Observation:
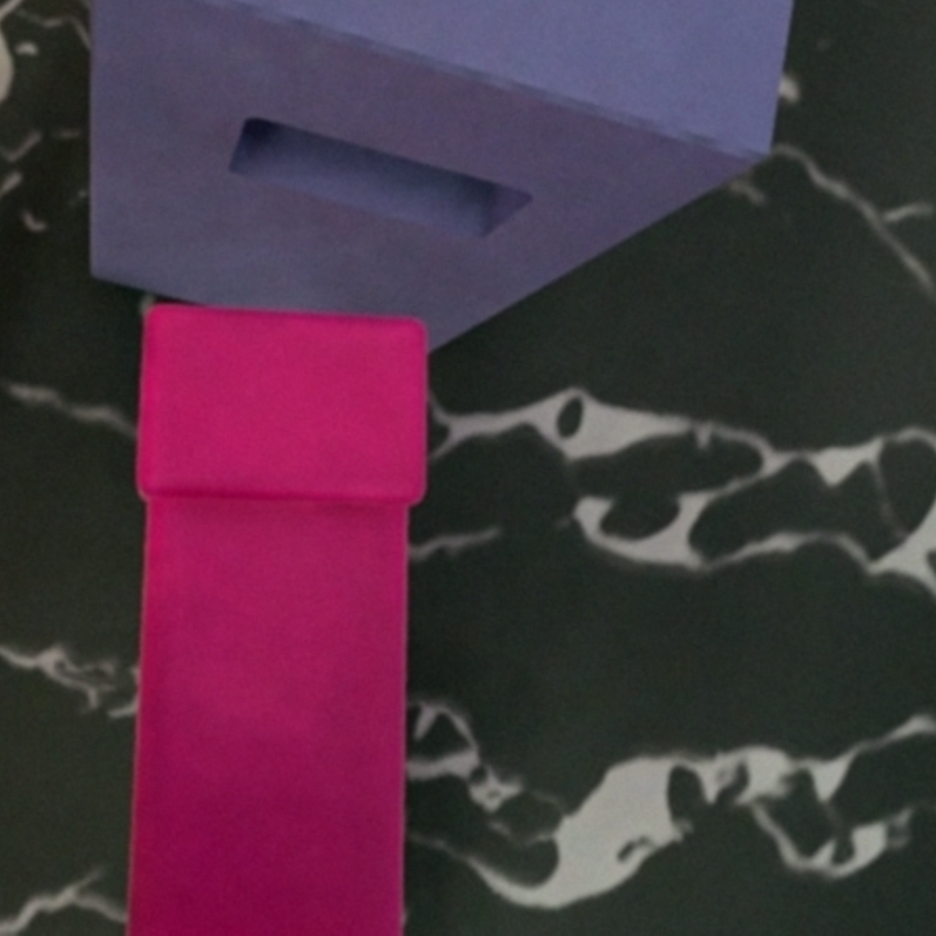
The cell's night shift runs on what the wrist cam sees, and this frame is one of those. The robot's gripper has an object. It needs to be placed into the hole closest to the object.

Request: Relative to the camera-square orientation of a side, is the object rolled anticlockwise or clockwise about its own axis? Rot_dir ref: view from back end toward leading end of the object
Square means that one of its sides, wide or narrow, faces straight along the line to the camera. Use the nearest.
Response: Clockwise
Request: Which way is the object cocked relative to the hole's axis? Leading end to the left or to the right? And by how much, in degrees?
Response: 11 deg left
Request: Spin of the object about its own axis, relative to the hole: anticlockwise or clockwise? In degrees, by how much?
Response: 2 deg anticlockwise
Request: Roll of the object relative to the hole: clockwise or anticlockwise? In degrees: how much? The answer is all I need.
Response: 2 deg anticlockwise
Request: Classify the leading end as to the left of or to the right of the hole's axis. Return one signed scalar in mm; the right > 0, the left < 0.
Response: -5.5
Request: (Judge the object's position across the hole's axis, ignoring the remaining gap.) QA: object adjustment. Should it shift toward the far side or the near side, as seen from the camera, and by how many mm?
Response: Far side, 5.2 mm
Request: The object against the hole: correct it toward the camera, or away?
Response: away
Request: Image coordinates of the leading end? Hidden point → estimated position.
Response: (281, 323)
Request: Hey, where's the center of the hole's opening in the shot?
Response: (374, 182)
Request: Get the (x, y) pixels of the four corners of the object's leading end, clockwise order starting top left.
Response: (145, 299), (430, 315), (398, 344), (145, 331)
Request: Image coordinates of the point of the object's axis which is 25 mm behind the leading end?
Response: (271, 609)
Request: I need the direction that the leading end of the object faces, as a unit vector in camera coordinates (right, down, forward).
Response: [0.02, -0.98, 0.18]
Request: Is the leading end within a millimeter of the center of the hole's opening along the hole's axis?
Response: No
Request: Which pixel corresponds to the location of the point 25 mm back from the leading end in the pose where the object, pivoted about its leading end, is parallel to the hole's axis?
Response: (217, 603)
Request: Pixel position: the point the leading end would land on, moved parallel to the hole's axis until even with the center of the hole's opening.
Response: (321, 152)
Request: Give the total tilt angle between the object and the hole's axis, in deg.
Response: 11
